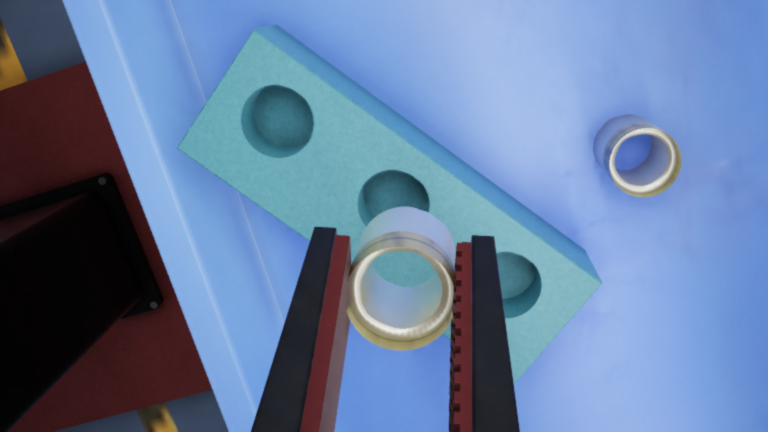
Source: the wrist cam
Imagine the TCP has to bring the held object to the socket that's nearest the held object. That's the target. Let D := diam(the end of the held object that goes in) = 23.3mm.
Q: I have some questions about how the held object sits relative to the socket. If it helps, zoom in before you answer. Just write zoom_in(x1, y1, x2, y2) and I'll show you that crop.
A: zoom_in(290, 40, 590, 340)
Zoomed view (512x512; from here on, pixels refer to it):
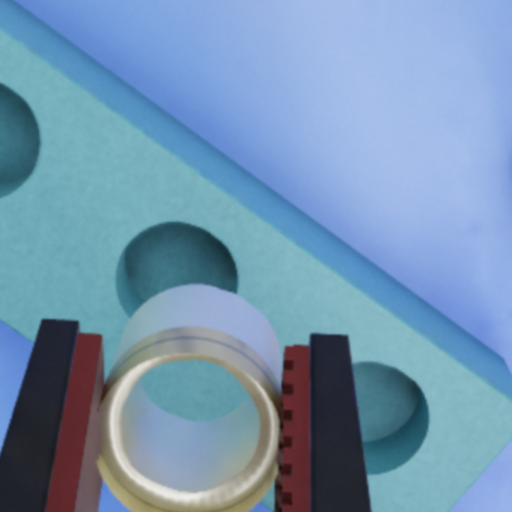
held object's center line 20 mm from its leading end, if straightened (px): [191, 411]
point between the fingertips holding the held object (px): [191, 410]
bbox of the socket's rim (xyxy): [115, 221, 238, 340]
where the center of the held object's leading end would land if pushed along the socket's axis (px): [217, 246]
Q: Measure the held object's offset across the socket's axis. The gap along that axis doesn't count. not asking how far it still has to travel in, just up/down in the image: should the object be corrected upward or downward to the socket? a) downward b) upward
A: a
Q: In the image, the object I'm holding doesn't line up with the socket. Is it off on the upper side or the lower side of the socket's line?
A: upper
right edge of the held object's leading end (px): [281, 364]
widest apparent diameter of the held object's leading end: 164 px
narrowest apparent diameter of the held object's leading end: 153 px
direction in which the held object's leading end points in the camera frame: [0.07, -0.28, 0.96]
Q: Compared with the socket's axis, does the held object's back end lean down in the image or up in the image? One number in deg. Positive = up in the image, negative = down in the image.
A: -1
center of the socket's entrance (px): [176, 281]
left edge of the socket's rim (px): [115, 280]
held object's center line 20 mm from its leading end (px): [191, 413]
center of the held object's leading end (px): [199, 362]
